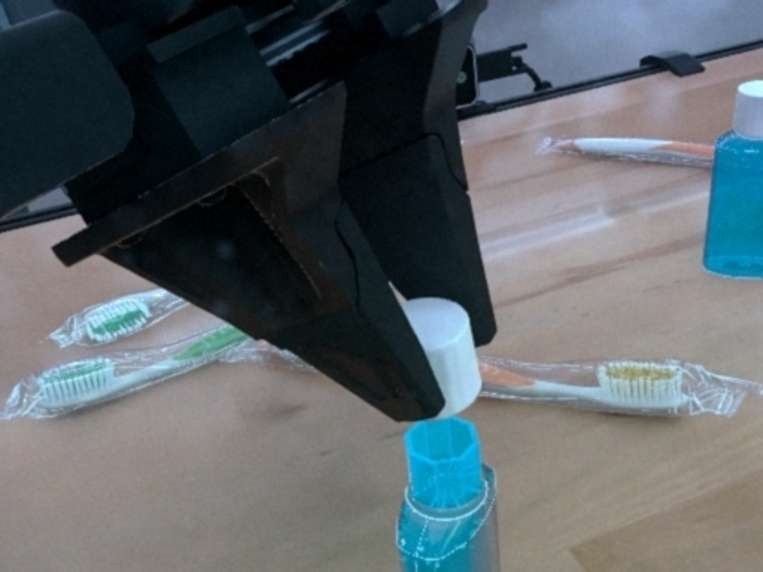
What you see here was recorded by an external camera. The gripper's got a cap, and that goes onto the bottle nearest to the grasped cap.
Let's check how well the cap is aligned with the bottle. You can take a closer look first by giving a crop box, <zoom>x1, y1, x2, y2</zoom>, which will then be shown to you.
<zoom>350, 250, 600, 500</zoom>
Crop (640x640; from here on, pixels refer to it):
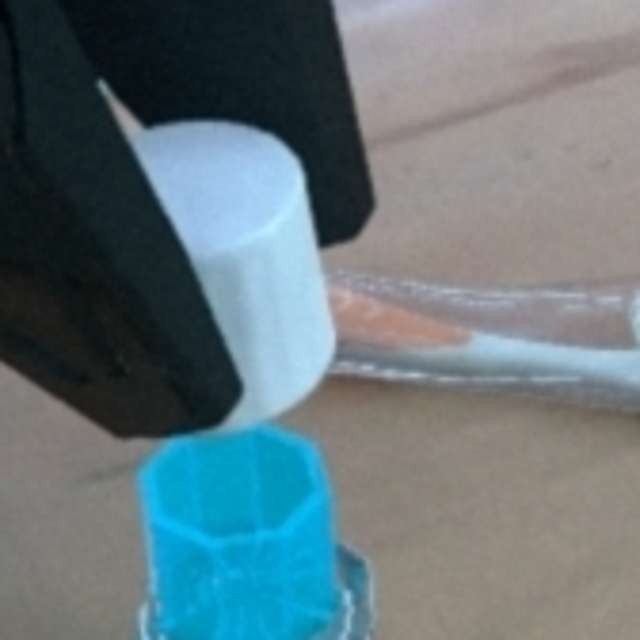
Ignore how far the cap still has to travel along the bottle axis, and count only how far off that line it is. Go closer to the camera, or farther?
Closer.
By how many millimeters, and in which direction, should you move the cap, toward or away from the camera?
0.9 mm toward the camera
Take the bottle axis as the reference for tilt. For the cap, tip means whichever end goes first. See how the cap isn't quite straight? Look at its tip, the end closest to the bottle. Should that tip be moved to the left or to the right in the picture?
Left
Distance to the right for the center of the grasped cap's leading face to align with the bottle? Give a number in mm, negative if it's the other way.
+1.5
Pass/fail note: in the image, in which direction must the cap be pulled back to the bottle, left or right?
Right
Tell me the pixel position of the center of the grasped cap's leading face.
(207, 356)
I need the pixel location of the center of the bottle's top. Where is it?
(234, 482)
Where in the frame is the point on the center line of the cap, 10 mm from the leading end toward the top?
(188, 265)
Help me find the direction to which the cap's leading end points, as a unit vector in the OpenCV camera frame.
[0.19, 0.85, 0.49]
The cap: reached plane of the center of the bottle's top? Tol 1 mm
No
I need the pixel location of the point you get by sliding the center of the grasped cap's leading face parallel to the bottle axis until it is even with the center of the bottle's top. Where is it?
(218, 477)
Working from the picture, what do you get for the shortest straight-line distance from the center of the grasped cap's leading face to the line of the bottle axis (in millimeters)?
1.7
